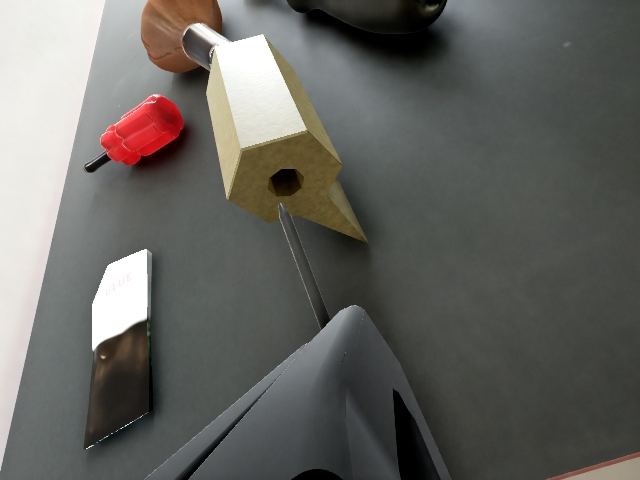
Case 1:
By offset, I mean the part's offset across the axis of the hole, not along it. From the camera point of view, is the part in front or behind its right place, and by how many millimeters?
In front, 5 mm

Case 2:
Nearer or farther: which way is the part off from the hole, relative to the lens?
Nearer

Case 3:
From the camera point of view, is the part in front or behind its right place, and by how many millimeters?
In front, 5 mm

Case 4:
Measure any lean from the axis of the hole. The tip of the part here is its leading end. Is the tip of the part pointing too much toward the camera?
Yes

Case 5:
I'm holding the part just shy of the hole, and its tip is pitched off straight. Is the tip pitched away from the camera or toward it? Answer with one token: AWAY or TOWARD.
TOWARD

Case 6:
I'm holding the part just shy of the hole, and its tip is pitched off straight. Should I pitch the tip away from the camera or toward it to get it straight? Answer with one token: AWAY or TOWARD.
AWAY

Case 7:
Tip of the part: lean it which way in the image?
Right

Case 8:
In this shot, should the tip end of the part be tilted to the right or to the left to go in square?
It should be tilted to the right.

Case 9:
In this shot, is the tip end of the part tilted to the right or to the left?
It's tilted to the left.

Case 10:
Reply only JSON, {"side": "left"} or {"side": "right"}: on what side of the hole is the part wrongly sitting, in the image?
{"side": "left"}
